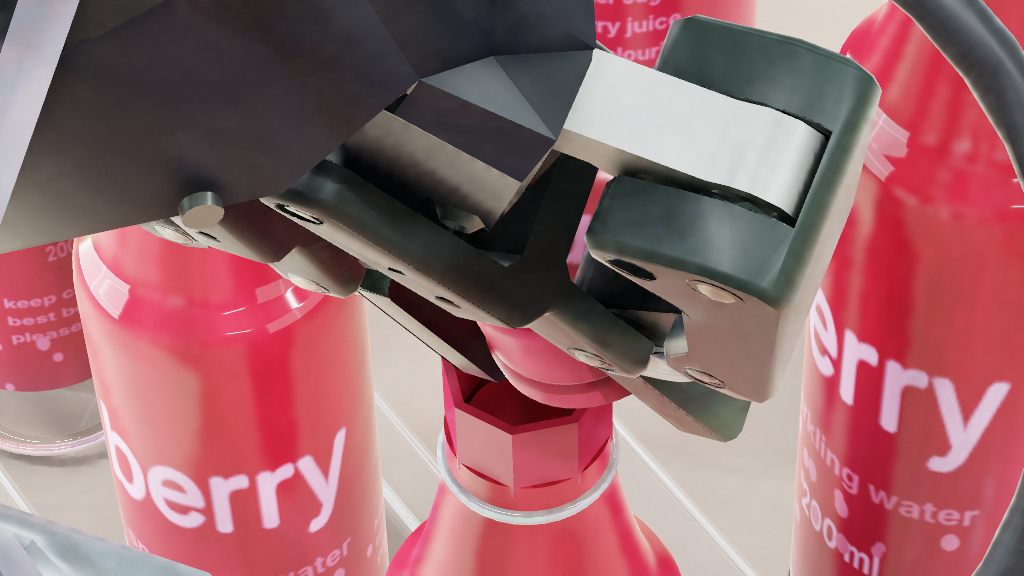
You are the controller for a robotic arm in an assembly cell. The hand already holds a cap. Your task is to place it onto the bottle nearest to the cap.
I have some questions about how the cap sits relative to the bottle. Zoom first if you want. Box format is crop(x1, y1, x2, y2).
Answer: crop(330, 76, 830, 576)
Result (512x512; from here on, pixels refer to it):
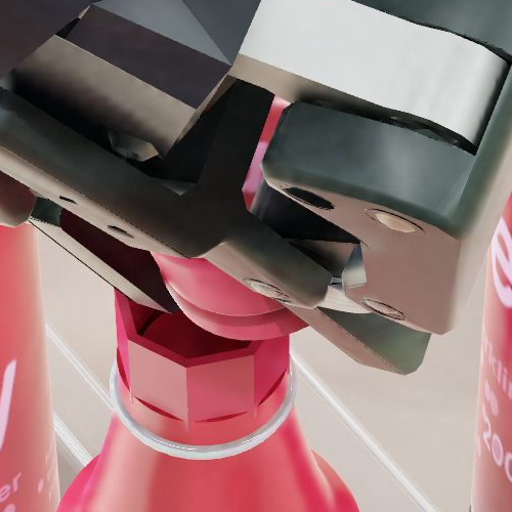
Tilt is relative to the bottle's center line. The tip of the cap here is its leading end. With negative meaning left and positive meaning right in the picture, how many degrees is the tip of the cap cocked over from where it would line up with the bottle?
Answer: 18°
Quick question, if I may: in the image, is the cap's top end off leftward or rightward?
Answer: It is off 18° leftward.
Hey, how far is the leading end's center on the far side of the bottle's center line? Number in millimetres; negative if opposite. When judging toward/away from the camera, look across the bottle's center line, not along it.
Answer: -4
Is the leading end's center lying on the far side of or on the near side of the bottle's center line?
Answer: Near side
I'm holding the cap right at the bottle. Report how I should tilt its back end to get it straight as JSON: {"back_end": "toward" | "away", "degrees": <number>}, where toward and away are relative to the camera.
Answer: {"back_end": "away", "degrees": 5}
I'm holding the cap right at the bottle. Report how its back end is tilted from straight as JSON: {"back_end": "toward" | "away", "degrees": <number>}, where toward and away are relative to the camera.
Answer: {"back_end": "toward", "degrees": 5}
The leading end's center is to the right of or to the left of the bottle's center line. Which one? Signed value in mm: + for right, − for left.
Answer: +10
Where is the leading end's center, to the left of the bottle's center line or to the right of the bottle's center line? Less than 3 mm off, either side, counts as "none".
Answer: Right
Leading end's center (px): (271, 245)
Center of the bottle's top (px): (201, 298)
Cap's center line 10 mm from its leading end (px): (247, 203)
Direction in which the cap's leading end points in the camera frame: [0.33, 0.55, 0.77]
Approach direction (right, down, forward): [0.02, 0.64, 0.76]
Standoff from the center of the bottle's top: 16 mm
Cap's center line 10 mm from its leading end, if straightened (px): (271, 196)
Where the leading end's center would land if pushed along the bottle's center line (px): (272, 319)
